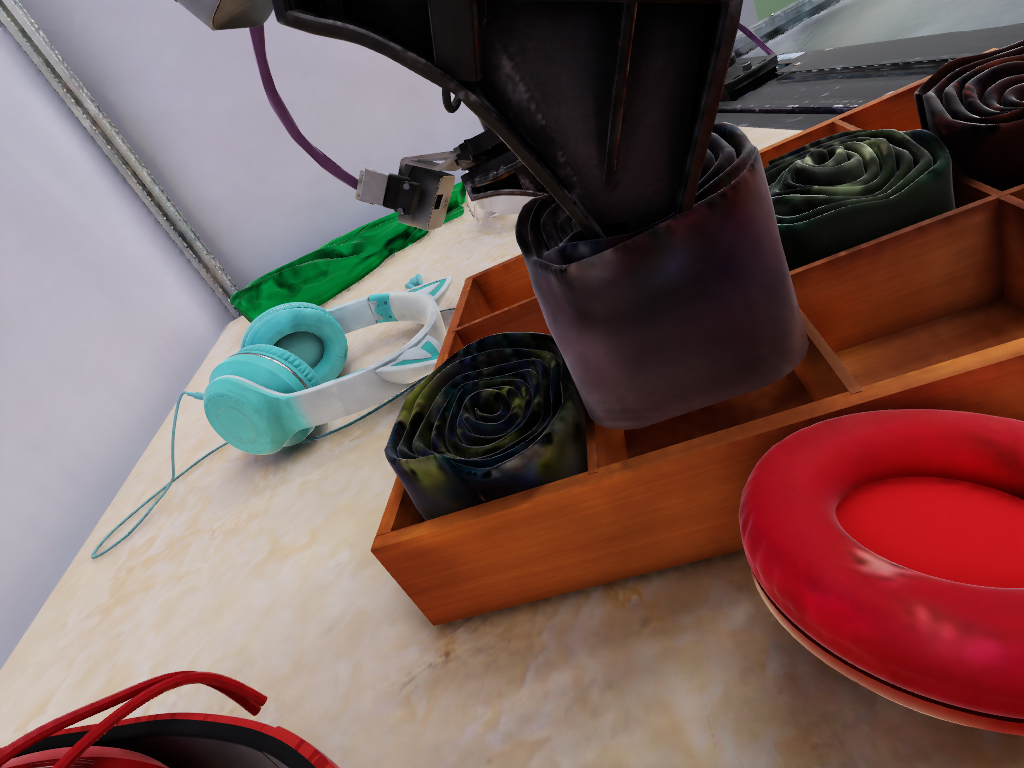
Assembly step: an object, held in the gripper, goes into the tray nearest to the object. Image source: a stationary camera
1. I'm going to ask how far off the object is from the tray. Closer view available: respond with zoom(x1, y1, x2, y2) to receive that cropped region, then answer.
zoom(520, 100, 990, 570)
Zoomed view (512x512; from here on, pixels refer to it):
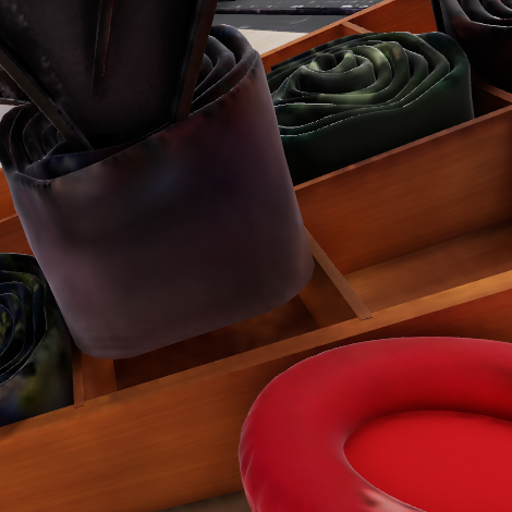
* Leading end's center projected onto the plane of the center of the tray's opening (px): [179, 280]
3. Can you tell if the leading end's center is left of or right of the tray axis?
Left
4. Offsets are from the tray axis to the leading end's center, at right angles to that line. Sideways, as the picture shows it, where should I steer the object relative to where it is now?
Further right
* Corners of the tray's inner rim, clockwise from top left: [74, 272], [272, 199], [358, 317], [83, 401]
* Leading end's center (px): [178, 275]
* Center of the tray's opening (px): [187, 290]
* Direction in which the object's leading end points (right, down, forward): [0.45, 0.77, 0.45]
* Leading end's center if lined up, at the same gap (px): [185, 285]
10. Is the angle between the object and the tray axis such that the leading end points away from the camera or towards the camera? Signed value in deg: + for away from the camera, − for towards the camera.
0
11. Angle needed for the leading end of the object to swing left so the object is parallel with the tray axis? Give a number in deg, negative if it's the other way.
1
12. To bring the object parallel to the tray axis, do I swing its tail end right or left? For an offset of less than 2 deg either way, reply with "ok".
ok
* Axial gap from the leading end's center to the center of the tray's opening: 2.0 mm
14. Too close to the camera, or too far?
Too far.
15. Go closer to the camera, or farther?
Closer.
